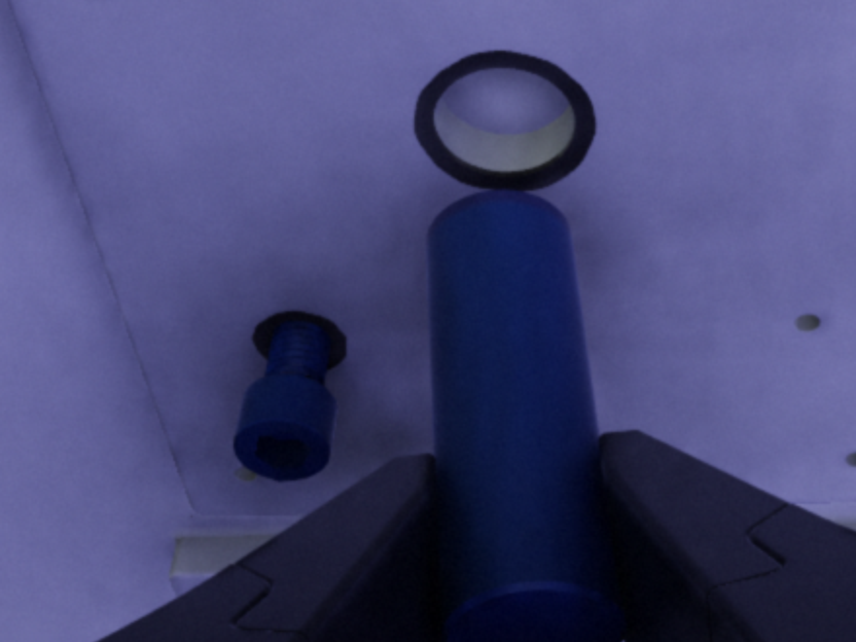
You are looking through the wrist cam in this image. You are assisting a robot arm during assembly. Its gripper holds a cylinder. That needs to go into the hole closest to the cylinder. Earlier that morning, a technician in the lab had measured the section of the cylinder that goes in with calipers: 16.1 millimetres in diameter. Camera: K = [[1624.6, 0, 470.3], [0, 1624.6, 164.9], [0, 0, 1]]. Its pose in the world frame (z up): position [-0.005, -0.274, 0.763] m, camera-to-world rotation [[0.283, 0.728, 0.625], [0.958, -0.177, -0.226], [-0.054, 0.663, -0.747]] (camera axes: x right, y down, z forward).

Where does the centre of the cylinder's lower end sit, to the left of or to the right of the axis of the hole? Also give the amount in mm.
right, 0.2 mm
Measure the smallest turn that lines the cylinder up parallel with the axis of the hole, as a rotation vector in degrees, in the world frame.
[6, -2, 0]
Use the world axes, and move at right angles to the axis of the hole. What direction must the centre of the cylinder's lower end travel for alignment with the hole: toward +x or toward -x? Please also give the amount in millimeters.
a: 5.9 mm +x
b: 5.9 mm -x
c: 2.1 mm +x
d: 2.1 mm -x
c
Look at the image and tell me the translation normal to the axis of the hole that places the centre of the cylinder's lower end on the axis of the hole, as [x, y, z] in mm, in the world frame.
[2.1, -0.9, 0.0]
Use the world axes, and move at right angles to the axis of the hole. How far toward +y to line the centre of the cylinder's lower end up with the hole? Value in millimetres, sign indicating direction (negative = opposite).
-0.9
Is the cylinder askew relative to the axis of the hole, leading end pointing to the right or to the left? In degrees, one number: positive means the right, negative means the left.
-6
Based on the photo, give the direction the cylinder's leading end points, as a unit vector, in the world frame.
[-0.03, -0.10, -0.99]
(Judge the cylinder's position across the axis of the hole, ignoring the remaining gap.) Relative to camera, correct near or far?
Far
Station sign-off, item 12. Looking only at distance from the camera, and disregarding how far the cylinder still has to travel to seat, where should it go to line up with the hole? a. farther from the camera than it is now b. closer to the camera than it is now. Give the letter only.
a
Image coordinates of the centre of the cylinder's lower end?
[498, 240]
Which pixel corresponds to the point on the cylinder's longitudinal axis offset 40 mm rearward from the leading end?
[524, 547]
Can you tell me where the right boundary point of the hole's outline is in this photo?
[575, 128]
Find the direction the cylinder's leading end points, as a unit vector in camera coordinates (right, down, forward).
[-0.05, -0.66, 0.75]
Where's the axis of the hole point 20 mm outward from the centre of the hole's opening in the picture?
[497, 239]
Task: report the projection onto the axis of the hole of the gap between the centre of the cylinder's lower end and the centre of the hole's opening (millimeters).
22.5 mm
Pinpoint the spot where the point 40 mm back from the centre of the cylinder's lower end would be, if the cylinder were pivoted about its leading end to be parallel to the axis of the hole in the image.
[480, 547]
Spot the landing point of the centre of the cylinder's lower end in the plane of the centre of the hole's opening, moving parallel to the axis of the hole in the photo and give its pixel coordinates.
[506, 109]
